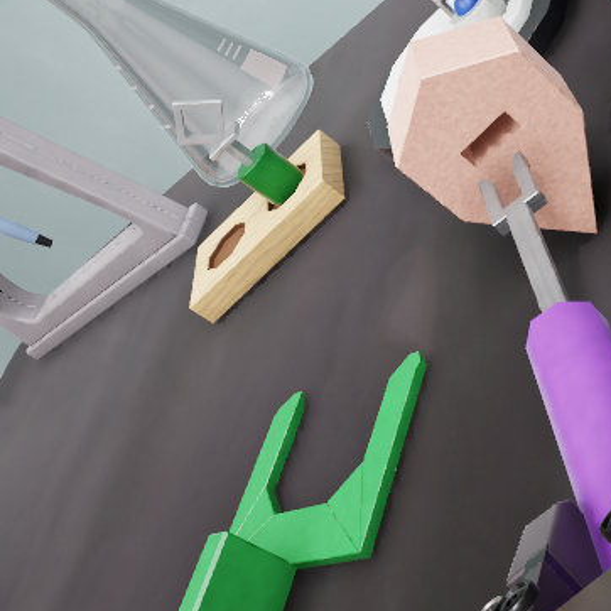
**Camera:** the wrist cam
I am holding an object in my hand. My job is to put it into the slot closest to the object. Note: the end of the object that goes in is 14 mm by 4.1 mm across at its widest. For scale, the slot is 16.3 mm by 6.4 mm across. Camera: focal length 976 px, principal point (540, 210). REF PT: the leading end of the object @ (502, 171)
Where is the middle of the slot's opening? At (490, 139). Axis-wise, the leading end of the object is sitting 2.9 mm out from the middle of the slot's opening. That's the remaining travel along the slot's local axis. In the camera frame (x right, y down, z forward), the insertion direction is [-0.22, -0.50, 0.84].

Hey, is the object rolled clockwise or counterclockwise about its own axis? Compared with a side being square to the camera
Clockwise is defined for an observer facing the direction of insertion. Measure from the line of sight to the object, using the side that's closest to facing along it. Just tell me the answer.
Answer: Counterclockwise
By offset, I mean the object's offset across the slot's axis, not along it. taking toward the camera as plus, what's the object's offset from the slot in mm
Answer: -8.4 mm
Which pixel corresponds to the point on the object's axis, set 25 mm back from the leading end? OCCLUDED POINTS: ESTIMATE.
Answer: (522, 220)
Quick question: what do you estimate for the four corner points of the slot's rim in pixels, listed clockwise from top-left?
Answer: (459, 153), (504, 110), (521, 126), (476, 168)
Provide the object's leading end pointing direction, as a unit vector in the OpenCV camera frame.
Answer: [-0.22, -0.51, 0.83]
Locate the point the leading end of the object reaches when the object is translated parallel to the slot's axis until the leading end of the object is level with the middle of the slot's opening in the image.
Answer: (500, 166)
